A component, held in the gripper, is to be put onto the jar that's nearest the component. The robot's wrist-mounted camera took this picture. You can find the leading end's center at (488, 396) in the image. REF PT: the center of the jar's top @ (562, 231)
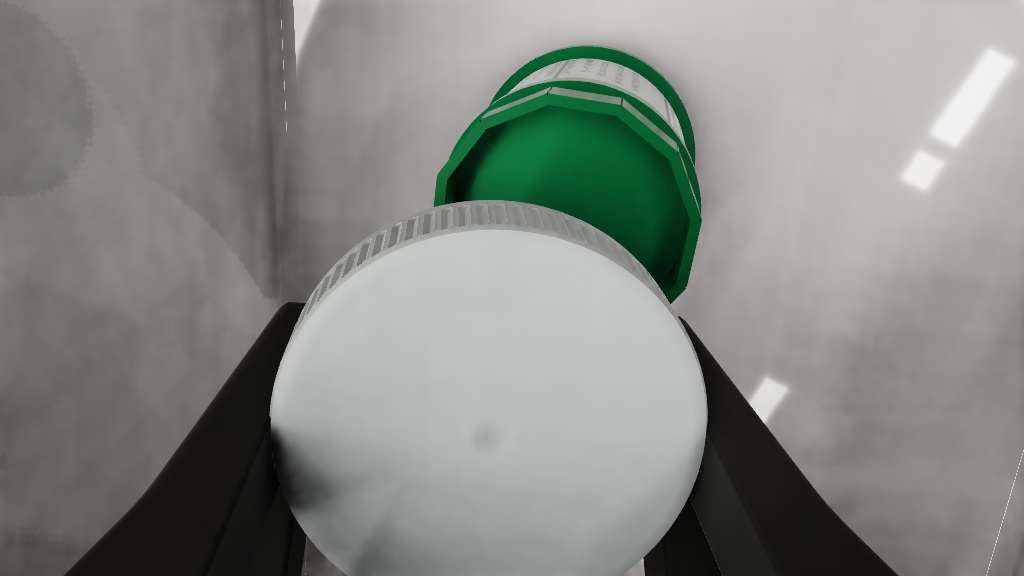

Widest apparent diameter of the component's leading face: 403 px
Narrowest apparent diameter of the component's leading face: 363 px
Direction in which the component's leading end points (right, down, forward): [-0.06, -0.32, 0.94]
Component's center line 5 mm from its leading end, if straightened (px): (479, 420)
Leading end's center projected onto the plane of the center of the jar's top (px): (525, 294)
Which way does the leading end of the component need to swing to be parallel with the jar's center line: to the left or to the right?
Right
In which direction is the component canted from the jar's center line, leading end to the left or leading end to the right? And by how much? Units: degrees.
Left, 10.8°
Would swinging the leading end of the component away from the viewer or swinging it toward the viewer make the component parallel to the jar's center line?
Toward
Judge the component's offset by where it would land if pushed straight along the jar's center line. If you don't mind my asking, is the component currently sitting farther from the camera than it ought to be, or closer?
farther
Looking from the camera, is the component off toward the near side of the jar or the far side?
Far side
